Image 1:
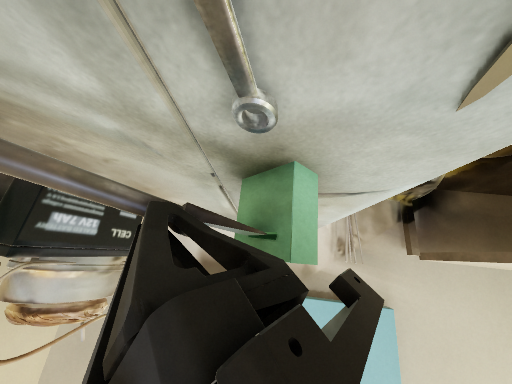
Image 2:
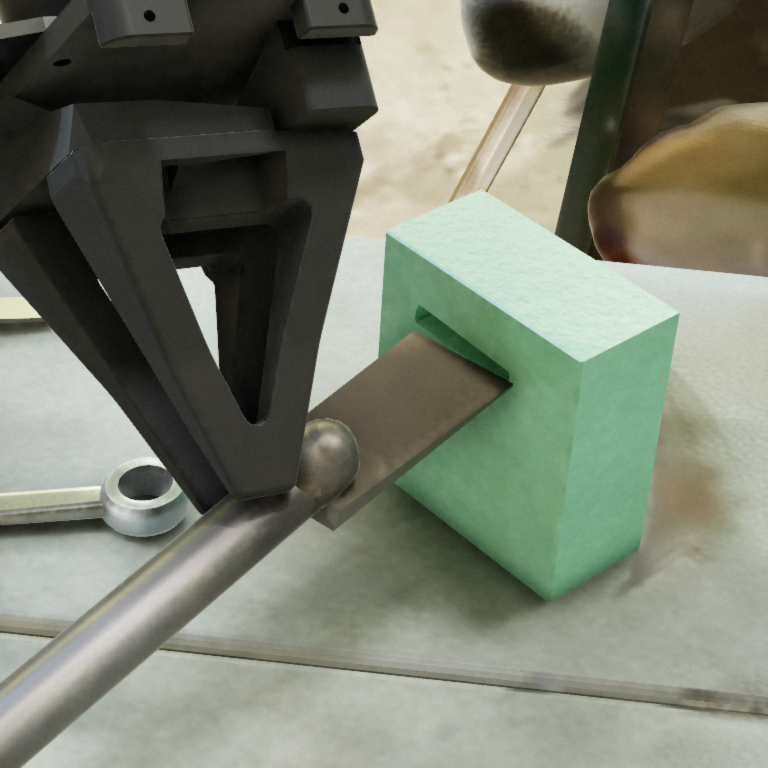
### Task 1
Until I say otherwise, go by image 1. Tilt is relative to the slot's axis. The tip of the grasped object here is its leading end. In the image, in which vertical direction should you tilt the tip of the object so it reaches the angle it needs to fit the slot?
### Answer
Up
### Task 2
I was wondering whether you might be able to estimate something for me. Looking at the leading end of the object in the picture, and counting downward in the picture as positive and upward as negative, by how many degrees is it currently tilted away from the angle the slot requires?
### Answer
+6°
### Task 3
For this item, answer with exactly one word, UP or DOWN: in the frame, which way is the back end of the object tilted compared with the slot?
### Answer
UP
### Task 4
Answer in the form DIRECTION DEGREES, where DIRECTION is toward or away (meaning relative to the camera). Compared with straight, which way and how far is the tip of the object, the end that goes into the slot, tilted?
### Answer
toward 9
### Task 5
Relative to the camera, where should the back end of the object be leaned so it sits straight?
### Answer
Toward the camera
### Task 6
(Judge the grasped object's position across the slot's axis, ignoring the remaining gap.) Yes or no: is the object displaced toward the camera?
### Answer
No
